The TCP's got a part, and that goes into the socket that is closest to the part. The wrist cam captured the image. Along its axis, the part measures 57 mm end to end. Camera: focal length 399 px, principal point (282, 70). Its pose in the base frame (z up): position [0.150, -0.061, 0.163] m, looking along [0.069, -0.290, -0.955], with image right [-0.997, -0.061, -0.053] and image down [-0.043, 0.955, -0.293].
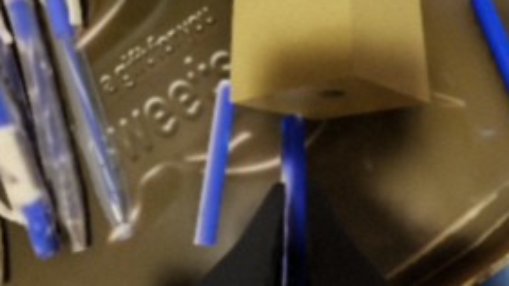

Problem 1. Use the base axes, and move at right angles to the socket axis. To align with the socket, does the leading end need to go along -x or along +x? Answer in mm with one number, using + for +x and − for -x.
-10.7
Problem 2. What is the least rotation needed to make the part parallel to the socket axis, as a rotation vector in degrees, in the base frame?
[9, 1, 0]
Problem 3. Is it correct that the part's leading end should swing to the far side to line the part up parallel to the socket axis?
Yes
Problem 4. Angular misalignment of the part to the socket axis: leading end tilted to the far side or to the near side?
Near side
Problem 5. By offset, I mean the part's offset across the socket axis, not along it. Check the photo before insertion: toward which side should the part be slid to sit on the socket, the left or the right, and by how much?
The right, 10.8 mm
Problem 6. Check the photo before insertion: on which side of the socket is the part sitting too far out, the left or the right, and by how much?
The left, 10.8 mm
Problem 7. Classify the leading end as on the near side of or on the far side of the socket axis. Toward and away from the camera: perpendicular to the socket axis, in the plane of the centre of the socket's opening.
Far side
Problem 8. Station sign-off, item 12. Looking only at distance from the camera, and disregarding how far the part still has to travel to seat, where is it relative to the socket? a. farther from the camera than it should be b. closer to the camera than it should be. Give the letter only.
a
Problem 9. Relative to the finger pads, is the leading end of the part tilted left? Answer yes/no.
Yes
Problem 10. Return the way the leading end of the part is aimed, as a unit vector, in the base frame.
[0.06, -0.99, 0.16]
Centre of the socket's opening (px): (330, 93)
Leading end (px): (292, 114)
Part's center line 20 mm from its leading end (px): (293, 185)
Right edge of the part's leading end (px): (303, 114)
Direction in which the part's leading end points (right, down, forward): [0.00, -0.99, 0.14]
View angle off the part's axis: 88.2°
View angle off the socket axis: 76.4°
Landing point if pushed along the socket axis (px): (292, 100)
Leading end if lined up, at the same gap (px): (331, 108)
